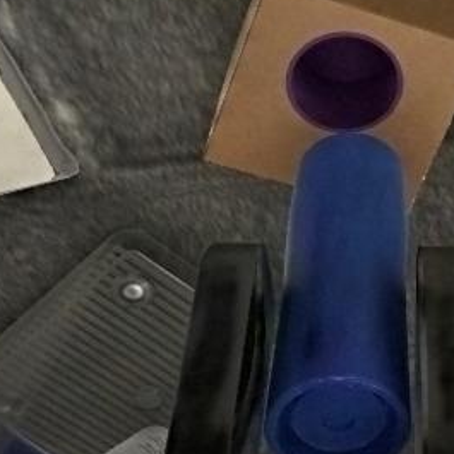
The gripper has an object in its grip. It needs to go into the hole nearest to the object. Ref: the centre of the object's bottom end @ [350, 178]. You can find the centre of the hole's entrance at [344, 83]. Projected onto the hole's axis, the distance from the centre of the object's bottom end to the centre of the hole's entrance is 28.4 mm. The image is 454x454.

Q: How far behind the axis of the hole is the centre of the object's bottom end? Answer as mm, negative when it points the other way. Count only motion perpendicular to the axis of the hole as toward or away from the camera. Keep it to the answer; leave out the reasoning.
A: -1
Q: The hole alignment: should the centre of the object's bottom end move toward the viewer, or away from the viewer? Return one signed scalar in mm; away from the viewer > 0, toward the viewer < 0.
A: 1
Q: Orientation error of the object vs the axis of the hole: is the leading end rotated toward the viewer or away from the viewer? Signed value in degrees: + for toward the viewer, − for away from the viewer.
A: 0
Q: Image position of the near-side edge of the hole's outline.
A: [347, 36]
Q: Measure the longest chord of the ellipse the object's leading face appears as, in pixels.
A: 109 px
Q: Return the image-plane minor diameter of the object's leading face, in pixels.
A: 89 px
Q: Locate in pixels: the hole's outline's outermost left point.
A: [290, 81]
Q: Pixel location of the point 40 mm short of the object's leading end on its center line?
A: [339, 395]
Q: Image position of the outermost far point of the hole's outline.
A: [342, 128]
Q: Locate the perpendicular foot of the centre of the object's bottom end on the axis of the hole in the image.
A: [339, 180]
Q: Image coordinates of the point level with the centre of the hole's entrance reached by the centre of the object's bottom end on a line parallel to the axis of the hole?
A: [354, 81]
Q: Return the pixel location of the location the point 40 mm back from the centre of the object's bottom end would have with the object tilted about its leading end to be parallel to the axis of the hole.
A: [341, 396]
